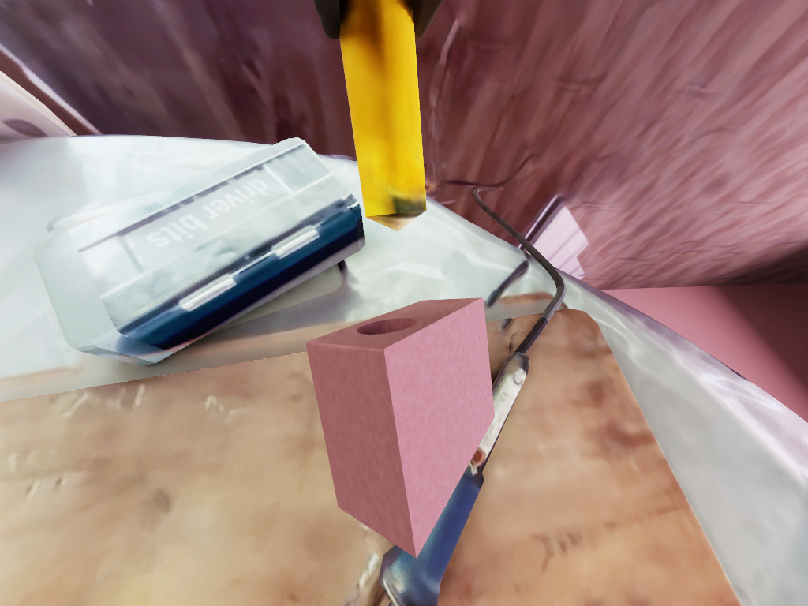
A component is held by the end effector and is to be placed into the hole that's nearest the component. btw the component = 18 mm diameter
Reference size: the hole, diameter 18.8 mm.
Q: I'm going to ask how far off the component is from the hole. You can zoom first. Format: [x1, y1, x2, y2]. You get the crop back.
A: [180, 0, 610, 430]
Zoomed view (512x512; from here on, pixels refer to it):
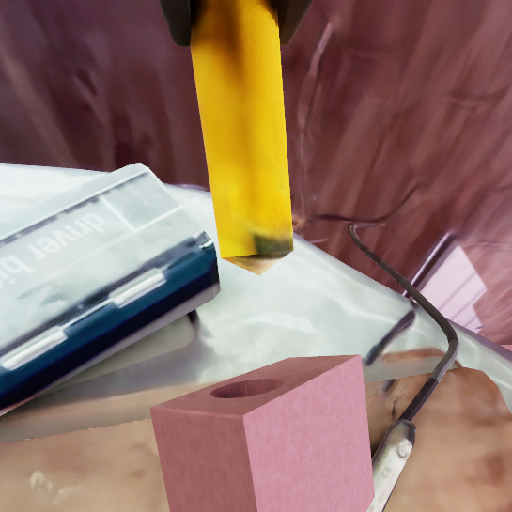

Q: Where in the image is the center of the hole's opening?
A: (247, 387)

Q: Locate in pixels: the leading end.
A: (259, 275)

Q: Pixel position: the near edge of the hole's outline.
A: (246, 396)

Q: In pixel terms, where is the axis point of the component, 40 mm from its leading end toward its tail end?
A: (238, 78)

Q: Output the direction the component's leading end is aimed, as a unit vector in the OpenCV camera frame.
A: [0.10, 0.94, 0.32]

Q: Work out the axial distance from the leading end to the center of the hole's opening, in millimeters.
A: 27.6 mm

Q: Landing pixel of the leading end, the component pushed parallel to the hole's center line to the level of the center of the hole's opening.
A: (274, 382)

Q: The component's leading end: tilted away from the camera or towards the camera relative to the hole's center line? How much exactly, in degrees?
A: Away, 11 degrees

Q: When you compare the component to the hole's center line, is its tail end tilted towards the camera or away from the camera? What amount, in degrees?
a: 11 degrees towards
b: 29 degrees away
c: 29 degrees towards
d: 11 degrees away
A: a

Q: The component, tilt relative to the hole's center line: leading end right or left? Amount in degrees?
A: Left, 1 degree
